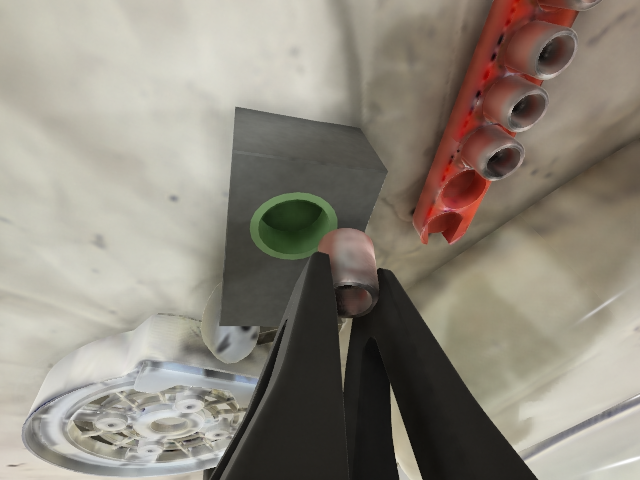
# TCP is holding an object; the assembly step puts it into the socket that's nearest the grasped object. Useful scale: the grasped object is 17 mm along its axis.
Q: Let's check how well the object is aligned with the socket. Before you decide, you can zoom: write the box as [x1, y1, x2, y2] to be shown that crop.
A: [220, 110, 500, 390]
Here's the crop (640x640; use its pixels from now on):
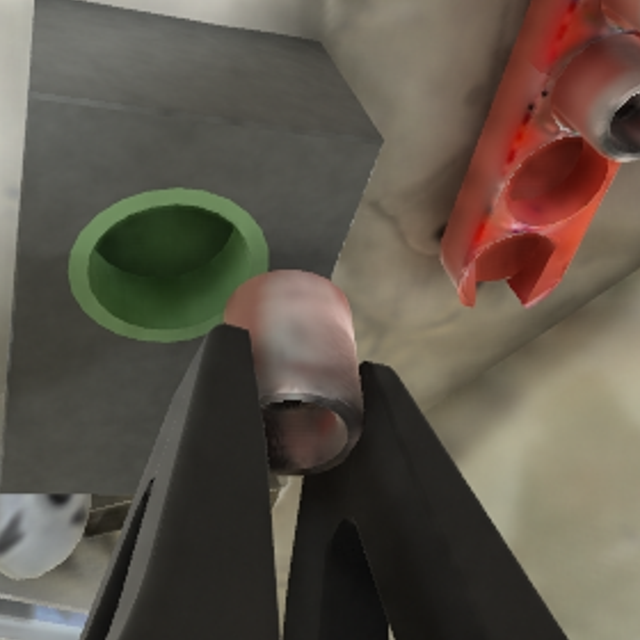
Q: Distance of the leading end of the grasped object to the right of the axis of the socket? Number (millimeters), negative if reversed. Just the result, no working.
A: 11
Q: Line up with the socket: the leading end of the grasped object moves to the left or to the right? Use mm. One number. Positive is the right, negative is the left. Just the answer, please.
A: -11
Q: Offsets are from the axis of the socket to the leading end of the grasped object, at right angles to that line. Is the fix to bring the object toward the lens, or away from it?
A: Toward the lens, 5 mm.
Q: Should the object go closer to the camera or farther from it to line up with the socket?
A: Closer
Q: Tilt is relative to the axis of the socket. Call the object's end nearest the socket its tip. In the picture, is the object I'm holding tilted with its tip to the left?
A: No
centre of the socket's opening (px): (170, 271)
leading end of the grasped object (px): (286, 317)
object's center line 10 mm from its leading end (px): (290, 384)
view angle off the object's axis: 42.1°
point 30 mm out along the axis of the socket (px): (209, 491)
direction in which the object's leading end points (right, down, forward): [0.01, -0.65, 0.76]
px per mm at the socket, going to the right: 8.9
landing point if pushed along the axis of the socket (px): (274, 280)
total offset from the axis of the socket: 12 mm
